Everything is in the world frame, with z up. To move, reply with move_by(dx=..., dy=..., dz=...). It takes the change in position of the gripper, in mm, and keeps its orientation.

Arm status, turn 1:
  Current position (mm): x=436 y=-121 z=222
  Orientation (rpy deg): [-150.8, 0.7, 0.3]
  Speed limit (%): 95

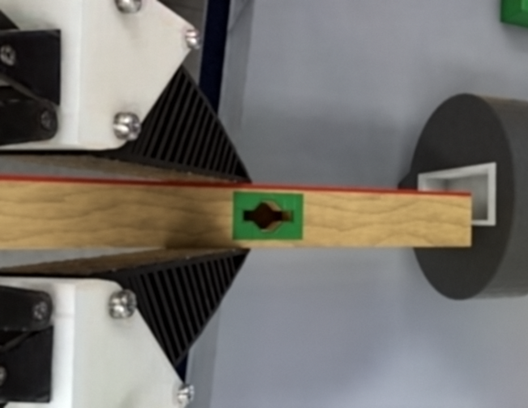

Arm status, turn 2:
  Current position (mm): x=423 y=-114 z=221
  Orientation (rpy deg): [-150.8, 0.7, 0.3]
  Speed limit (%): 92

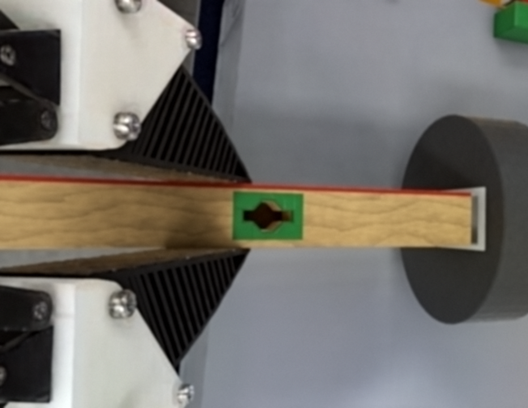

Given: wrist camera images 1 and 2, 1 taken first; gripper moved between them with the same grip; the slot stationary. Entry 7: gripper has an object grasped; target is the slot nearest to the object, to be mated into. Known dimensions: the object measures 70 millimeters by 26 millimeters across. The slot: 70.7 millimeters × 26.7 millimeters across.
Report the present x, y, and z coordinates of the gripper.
x=423 y=-114 z=221
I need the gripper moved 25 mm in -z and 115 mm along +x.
move_by(dx=115, dy=0, dz=-25)
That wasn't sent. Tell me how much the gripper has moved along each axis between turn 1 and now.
x=-13 y=7 z=-1
